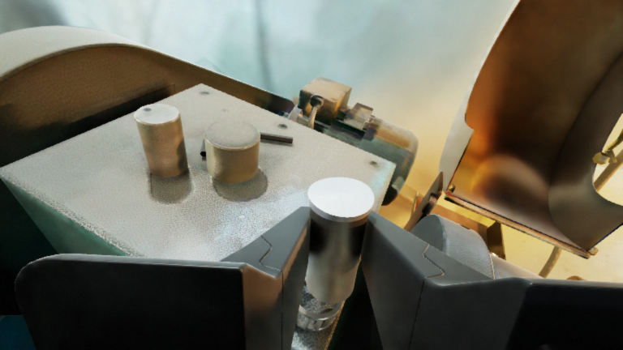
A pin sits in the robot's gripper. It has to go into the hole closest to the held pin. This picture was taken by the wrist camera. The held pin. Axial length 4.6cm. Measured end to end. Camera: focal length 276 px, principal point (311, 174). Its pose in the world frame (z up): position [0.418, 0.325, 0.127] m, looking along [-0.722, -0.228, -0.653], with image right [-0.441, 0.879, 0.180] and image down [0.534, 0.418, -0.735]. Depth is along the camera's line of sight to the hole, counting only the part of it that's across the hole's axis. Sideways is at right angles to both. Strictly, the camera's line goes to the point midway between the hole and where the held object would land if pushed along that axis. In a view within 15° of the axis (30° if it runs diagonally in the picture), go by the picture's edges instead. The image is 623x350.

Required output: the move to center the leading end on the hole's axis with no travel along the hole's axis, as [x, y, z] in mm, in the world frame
[1.6, -3.5, 0.0]
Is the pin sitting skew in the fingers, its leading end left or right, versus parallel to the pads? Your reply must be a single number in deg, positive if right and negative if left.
0
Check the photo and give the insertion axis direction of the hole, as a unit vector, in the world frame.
[0.00, 0.00, -1.00]
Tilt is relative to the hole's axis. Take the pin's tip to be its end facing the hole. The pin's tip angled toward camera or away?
toward
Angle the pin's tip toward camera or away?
away
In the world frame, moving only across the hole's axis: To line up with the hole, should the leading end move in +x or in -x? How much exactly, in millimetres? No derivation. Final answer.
+x, 2 mm
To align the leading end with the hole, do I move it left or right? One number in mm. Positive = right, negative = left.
-4
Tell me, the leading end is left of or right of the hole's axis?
right
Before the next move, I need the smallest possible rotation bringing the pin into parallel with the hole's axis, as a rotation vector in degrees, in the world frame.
[-11, 5, 0]
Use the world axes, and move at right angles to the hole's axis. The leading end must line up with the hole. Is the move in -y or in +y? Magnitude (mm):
-y, 4 mm
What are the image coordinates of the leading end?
(329, 282)
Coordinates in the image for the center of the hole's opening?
(317, 289)
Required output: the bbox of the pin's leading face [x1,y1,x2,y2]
[306, 263, 353, 304]
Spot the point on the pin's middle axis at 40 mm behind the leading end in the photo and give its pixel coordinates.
(339, 207)
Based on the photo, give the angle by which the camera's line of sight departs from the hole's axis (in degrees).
28°
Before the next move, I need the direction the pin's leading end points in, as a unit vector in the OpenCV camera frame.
[-0.04, 0.84, 0.54]
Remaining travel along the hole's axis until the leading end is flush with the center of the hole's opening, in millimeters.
7 mm
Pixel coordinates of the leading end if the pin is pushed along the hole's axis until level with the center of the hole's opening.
(326, 290)
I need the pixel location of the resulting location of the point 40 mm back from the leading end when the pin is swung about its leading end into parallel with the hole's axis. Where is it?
(357, 222)
